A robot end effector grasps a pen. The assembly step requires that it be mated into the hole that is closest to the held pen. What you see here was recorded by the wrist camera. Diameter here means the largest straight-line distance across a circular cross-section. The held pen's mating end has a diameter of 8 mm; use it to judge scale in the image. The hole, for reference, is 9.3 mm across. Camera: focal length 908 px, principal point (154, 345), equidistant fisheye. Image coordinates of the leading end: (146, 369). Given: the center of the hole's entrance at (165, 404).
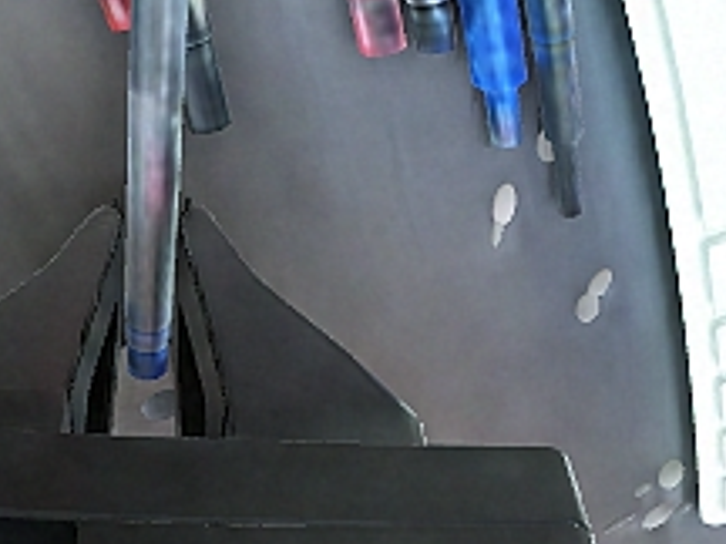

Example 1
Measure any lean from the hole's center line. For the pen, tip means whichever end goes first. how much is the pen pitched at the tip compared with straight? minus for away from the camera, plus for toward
-5.4°
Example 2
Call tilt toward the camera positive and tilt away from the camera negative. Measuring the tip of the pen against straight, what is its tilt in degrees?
-5.4°
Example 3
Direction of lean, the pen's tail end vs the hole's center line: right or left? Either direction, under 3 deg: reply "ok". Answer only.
Right
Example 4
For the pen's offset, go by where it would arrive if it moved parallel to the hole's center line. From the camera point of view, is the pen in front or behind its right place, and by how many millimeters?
In front, 3 mm
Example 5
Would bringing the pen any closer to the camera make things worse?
Yes
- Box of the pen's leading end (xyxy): [127, 356, 166, 382]
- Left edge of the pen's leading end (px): (127, 371)
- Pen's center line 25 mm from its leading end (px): (150, 255)
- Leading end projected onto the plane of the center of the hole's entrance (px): (163, 413)
